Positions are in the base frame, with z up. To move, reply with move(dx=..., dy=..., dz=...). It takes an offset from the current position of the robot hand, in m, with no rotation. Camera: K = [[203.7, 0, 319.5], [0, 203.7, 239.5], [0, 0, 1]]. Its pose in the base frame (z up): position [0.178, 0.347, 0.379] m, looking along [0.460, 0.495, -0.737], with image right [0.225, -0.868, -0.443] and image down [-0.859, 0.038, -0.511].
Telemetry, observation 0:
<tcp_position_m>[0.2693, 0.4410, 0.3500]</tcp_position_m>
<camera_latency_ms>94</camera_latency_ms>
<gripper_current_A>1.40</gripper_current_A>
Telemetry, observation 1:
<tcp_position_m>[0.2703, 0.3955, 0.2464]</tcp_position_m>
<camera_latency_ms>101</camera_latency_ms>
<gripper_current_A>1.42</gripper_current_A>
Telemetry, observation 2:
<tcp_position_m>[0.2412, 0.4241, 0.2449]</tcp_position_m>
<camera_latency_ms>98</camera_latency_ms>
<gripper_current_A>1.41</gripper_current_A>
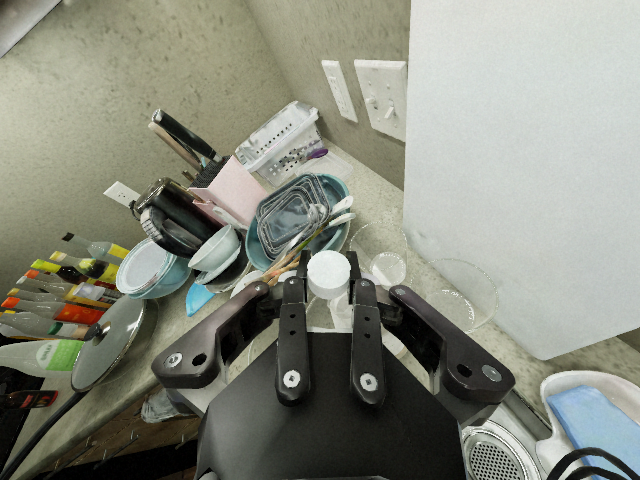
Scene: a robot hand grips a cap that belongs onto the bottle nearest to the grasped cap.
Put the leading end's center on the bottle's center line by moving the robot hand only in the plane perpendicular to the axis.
move(dx=-0.0043, dy=0.0054, dz=0.0000)
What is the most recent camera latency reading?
98 ms
